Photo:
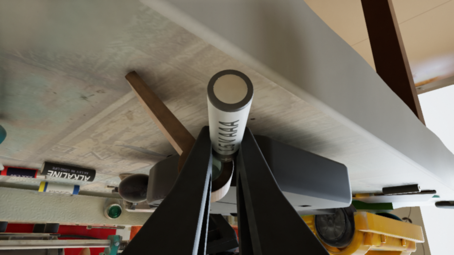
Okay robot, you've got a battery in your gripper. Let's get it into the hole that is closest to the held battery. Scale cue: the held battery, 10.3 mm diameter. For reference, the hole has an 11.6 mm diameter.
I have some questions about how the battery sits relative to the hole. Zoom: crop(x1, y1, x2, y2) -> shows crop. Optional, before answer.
crop(180, 100, 300, 220)
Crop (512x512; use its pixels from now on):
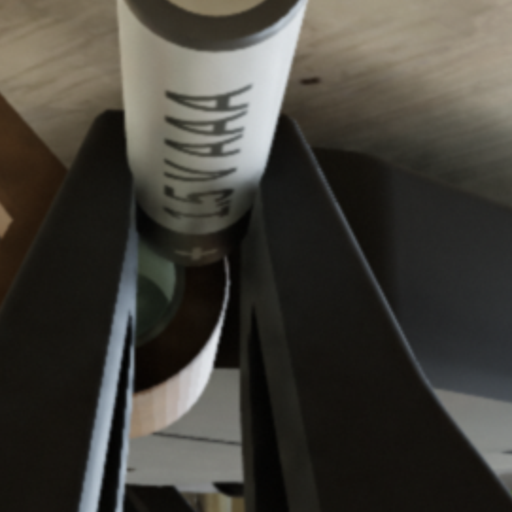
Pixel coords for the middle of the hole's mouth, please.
[110, 277]
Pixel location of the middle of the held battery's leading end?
[191, 213]
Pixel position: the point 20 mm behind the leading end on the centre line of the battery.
[199, 127]
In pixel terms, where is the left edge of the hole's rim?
[45, 277]
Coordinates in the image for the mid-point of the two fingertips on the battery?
[193, 158]
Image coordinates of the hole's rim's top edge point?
[112, 215]
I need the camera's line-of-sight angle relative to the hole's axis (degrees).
14 degrees
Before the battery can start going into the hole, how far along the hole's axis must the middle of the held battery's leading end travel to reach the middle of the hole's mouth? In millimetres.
Hard to tell when looking along the axis: roughly 0 to 10 mm. A look from the side would help.
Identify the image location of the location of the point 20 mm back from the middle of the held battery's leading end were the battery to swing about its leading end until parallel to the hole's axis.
[197, 130]
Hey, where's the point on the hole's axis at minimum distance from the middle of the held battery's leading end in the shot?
[107, 259]
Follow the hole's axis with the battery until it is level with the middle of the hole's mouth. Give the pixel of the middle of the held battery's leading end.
[190, 233]
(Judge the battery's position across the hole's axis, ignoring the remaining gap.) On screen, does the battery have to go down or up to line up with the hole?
Down
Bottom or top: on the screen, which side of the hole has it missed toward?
top
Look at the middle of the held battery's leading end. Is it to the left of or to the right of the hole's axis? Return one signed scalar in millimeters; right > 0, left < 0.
7
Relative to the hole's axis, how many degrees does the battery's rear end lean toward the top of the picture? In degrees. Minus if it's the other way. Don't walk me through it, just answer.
1
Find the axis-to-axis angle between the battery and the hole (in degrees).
1 degree
